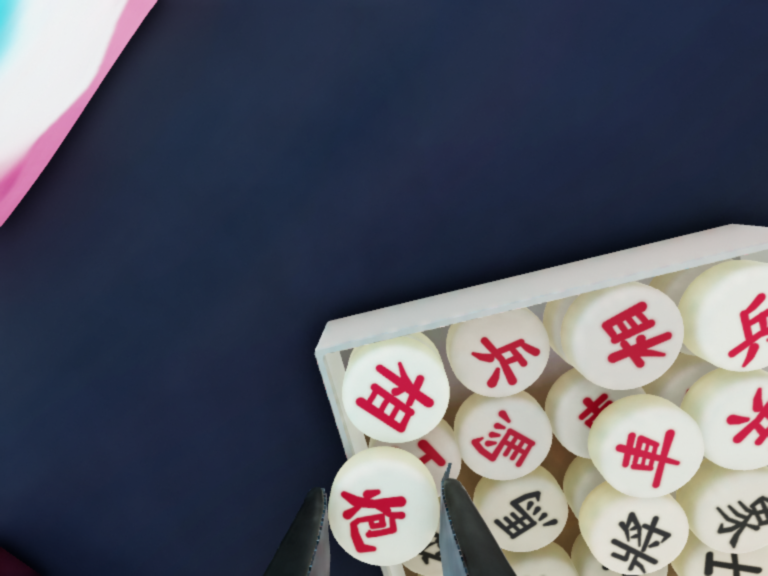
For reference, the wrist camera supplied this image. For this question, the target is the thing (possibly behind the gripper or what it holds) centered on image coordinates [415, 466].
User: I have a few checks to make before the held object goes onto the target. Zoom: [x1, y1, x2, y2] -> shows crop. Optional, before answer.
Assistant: [280, 286, 570, 576]
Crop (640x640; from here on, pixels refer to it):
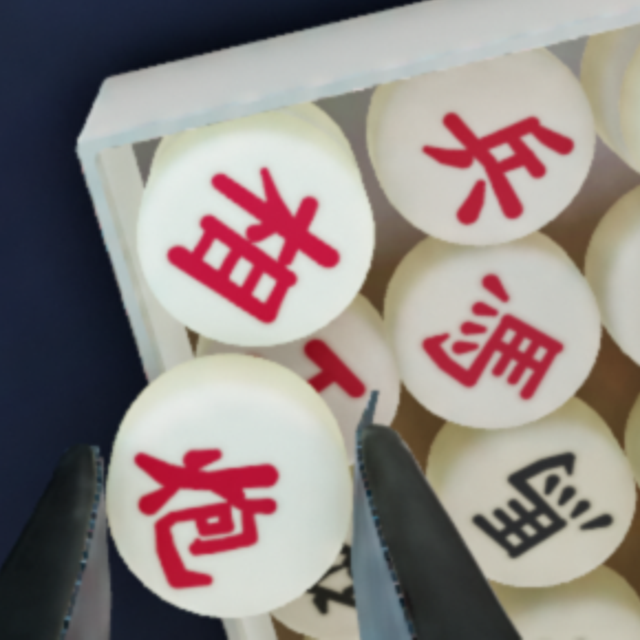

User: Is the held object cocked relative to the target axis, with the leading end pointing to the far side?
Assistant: Yes

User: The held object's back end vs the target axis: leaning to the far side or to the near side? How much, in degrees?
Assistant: 8 deg to the near side

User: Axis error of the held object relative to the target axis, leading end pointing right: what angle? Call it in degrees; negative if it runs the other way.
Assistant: -1

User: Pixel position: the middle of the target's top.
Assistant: (298, 397)

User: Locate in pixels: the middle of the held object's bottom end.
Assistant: (229, 457)

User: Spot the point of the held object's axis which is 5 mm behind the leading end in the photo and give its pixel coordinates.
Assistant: (229, 484)

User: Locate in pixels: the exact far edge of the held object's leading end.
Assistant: (235, 565)

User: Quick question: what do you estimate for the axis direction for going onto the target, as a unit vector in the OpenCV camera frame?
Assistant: [0.00, -0.23, 0.97]

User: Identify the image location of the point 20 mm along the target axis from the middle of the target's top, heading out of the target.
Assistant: (312, 522)

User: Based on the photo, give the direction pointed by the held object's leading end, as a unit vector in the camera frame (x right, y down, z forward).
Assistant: [0.00, -0.09, 1.00]

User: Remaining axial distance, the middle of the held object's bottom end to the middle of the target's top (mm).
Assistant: 10 mm
